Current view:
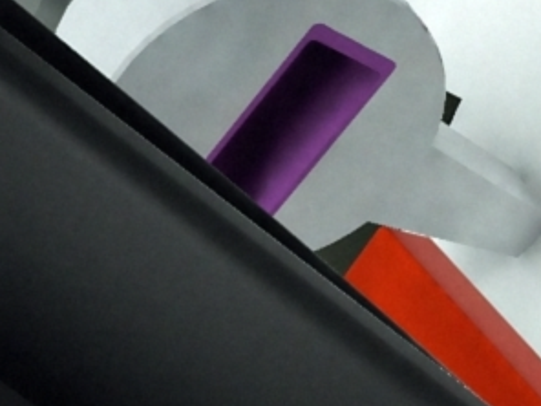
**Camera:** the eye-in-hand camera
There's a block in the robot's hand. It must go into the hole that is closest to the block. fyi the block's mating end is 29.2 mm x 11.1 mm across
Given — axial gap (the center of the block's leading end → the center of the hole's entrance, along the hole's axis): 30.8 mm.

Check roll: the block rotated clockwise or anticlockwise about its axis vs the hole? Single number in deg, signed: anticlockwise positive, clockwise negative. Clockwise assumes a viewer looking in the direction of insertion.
1
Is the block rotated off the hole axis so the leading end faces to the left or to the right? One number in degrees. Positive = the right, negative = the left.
-7
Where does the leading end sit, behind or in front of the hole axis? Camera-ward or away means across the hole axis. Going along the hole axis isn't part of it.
behind
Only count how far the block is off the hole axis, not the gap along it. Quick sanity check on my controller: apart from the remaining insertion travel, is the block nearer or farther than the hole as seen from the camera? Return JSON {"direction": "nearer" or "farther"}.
{"direction": "farther"}
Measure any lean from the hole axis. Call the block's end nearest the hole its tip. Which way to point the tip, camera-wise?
Away from the camera.
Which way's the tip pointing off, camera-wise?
Toward the camera.
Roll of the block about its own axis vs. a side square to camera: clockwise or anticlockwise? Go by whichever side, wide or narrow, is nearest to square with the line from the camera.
anticlockwise
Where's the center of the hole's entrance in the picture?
[282, 137]
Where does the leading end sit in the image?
[348, 308]
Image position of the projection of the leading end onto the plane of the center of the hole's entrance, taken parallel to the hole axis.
[260, 169]
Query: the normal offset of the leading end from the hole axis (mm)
6.4 mm
